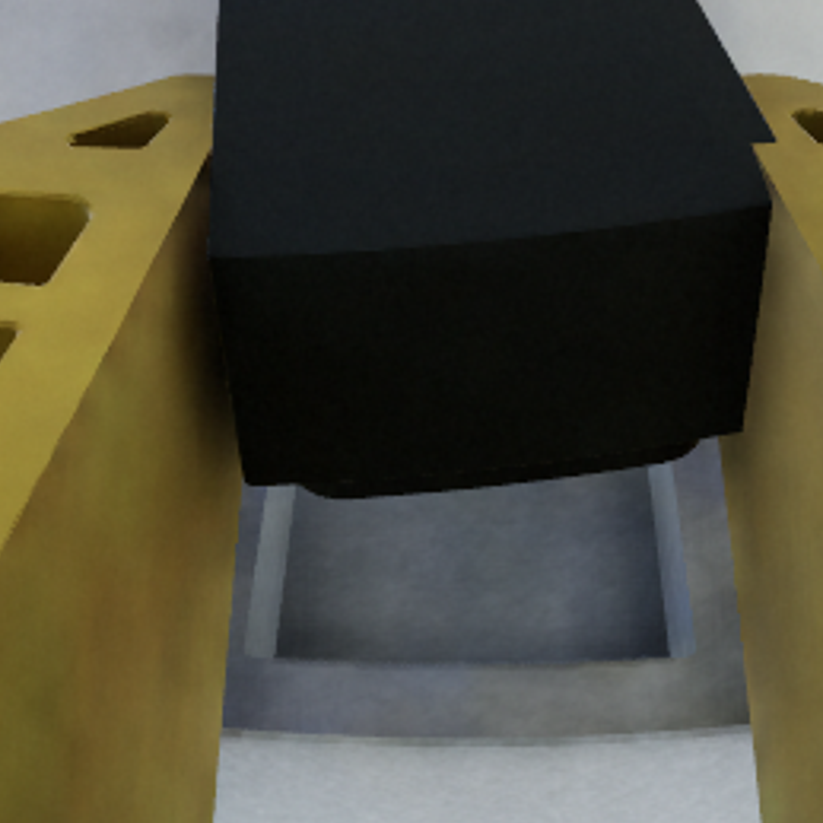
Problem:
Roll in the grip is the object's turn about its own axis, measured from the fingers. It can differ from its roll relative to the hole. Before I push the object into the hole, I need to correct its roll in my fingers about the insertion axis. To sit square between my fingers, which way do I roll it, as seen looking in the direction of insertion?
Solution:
Clockwise

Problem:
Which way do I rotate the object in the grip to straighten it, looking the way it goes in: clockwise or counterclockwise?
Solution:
clockwise

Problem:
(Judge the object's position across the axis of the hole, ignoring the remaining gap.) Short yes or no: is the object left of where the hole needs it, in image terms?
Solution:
No

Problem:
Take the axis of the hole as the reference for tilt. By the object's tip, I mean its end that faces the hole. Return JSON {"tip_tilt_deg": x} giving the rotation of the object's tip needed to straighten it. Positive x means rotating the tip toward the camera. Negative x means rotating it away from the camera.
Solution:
{"tip_tilt_deg": -3.2}

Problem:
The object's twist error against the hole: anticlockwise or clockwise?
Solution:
The twist error is anticlockwise.

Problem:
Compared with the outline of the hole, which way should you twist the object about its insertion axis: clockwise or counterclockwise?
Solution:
Twist it clockwise.

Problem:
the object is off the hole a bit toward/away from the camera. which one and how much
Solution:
toward, 1.9 mm
